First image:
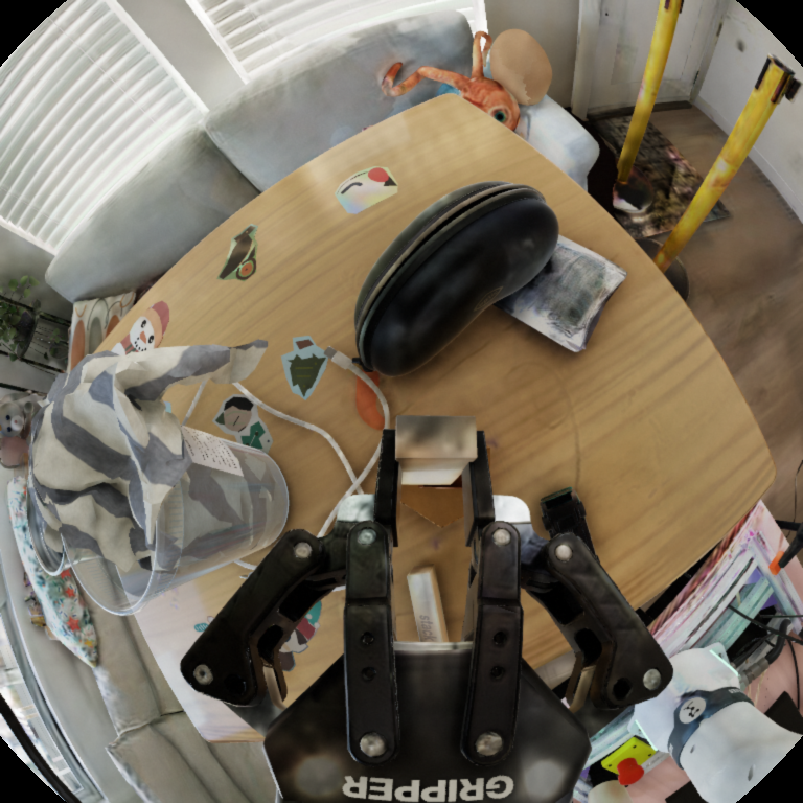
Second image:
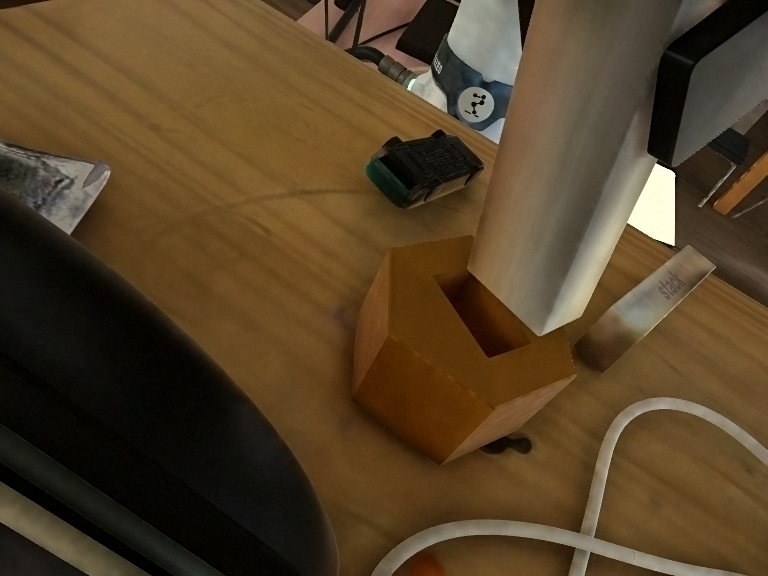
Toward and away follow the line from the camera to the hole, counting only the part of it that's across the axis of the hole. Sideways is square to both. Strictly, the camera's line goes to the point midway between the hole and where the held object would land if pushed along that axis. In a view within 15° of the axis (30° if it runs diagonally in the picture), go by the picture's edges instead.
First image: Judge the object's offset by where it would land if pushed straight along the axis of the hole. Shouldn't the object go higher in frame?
No
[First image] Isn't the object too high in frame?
Yes
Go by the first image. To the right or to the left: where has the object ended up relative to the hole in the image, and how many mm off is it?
To the left, 7.0 mm
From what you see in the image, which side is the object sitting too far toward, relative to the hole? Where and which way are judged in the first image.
The left
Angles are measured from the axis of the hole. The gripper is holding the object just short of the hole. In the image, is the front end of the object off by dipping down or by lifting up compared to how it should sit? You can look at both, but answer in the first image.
down
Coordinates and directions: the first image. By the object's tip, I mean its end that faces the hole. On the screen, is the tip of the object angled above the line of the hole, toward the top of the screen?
No
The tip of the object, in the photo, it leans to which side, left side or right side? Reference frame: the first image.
left
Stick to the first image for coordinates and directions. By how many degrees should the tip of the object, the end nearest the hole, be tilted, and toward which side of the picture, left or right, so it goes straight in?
12° to the right
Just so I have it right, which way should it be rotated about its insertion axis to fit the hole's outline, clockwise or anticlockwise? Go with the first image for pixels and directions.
Clockwise
